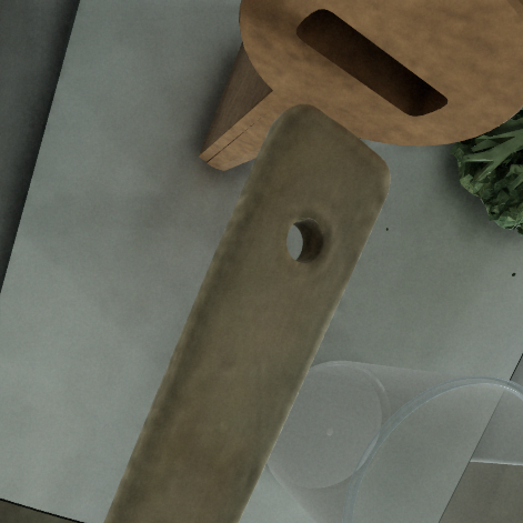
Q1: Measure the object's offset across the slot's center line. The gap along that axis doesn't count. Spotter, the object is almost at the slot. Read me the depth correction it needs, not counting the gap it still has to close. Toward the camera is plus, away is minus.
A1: +1.8 mm

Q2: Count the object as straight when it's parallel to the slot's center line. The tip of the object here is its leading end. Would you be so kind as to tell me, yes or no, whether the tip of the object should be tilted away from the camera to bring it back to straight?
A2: No

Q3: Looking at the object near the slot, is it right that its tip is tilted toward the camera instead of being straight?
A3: No

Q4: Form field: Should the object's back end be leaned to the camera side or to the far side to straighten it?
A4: The back end should be leaned 4° to the far side.

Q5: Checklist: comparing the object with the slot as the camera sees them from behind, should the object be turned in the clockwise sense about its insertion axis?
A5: No
